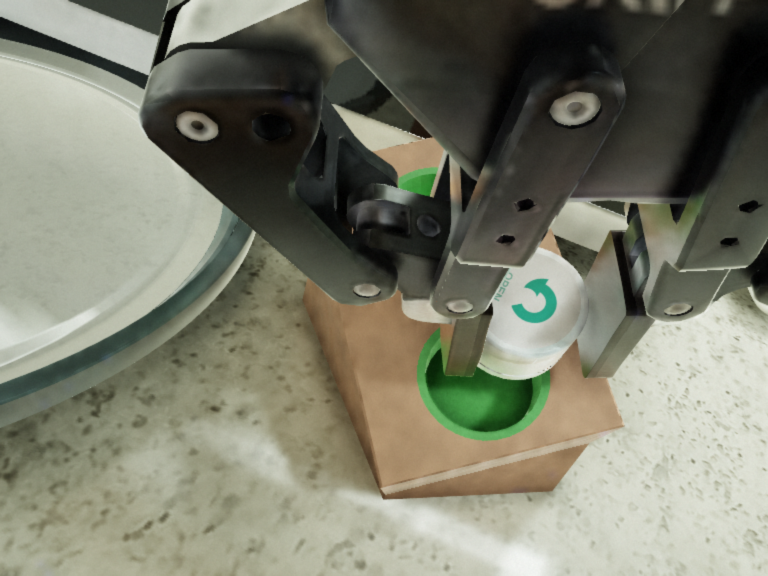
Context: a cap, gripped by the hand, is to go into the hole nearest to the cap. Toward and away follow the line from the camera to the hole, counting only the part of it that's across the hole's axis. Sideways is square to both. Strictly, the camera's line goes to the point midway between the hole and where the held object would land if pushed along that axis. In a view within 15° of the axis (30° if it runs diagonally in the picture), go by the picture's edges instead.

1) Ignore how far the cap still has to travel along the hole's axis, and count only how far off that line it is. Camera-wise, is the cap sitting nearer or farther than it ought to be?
farther

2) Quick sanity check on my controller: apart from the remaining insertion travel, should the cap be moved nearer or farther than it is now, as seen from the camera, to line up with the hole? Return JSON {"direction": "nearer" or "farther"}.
{"direction": "nearer"}

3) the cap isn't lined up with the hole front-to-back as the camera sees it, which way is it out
back, away from the camera

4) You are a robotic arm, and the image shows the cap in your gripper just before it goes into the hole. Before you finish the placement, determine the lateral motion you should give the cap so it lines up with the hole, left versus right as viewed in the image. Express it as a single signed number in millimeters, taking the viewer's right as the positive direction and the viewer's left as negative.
-1.2 mm
